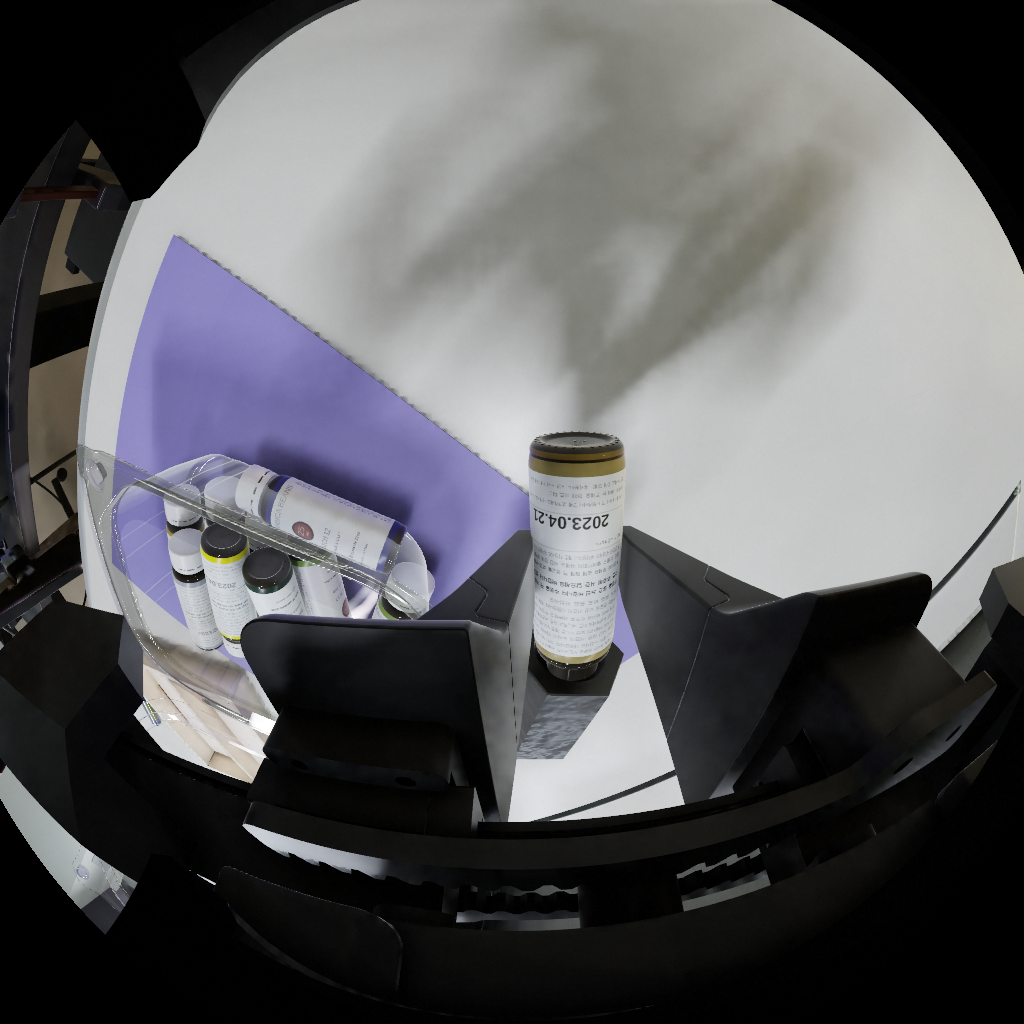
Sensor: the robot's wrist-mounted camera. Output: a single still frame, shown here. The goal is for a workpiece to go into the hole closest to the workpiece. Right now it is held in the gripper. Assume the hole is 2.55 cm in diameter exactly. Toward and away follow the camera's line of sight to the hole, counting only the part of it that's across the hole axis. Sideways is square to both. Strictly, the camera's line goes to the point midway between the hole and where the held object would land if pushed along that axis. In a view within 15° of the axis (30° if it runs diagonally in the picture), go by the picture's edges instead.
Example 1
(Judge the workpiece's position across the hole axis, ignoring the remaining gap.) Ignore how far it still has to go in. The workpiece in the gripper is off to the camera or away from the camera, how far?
To the camera, 9.1 mm.
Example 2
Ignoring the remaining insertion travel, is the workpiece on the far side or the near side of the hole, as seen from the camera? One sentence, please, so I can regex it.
It is on the near side.
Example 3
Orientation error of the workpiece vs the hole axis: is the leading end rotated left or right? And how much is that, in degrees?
right, 17.3°
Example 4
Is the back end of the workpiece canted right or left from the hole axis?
left
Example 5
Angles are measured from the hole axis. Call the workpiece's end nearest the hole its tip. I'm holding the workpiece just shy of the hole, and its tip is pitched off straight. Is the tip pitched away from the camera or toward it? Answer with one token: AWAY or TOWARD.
TOWARD
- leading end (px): (572, 663)
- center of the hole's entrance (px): (570, 651)
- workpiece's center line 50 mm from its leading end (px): (576, 515)
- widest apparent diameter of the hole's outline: 74 px
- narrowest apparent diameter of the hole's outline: 54 px
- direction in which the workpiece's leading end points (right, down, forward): [0.05, 0.93, 0.37]
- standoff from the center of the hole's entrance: 5.0 mm
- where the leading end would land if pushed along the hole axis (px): (567, 672)
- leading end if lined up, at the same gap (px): (574, 642)
